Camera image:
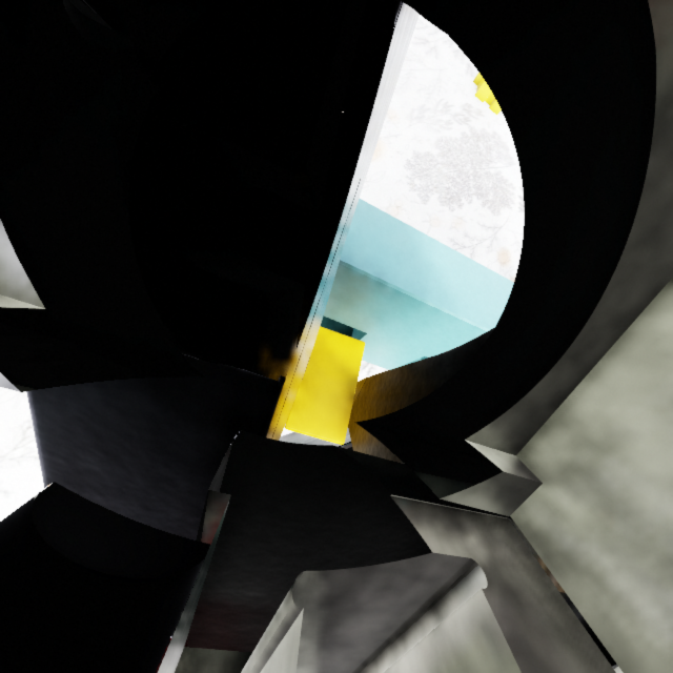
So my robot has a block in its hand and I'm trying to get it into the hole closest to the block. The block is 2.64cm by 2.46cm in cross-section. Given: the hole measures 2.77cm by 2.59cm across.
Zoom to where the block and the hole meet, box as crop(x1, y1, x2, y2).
crop(240, 310, 410, 480)
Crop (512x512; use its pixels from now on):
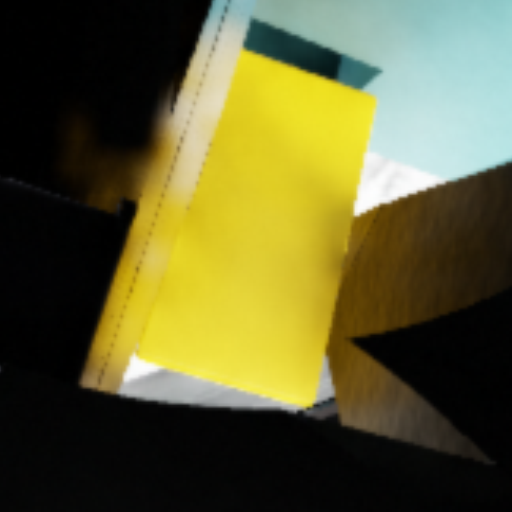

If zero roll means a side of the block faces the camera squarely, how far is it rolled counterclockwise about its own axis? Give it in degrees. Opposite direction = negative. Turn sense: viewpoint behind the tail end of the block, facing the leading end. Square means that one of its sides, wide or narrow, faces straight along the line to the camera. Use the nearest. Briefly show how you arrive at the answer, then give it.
Across its leading end, its midline runs from (227, 72) to (355, 117)
Square to the camera, that would run from (226, 76) to (358, 114)
So it's rolled about 8° clockwise
So: -8

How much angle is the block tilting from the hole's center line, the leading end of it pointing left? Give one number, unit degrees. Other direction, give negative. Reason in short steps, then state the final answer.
Leading end at (292, 95)
50 mm back along its center line: (213, 377)
If it were straight, that would be at (218, 378)
The difference has a component of 4.7 px left
At about 6.42 px/mm, that's 4.7 / 6.42 = 0.7 mm
Its tail end leans asin(0.7 / 50) = 1° that way, so its leading end points right
So: -1

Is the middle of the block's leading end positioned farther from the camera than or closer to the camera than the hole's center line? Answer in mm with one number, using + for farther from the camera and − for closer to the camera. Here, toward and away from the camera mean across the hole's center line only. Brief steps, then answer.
Leading end at (292, 95), hole at (287, 71)
Gap along the axis ≈ 2.6 mm
Pushed straight in, it lands at (295, 83)
Its miss has a component of 10.0 px farther from the camera
Scale that way ≈ 2.42 px/mm
Offset = 10.0 / 2.42 = 4.1 mm
So: 4.1

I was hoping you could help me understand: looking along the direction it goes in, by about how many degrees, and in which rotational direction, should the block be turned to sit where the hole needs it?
4° clockwise

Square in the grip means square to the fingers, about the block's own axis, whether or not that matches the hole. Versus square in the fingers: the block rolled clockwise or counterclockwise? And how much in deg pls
counterclockwise, 1 degree
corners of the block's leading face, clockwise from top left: (238, 44), (379, 95), (335, 135), (218, 95)
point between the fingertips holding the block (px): (272, 180)
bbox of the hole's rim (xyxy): [204, 11, 384, 118]
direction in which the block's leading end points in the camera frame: [0.25, -0.87, 0.43]
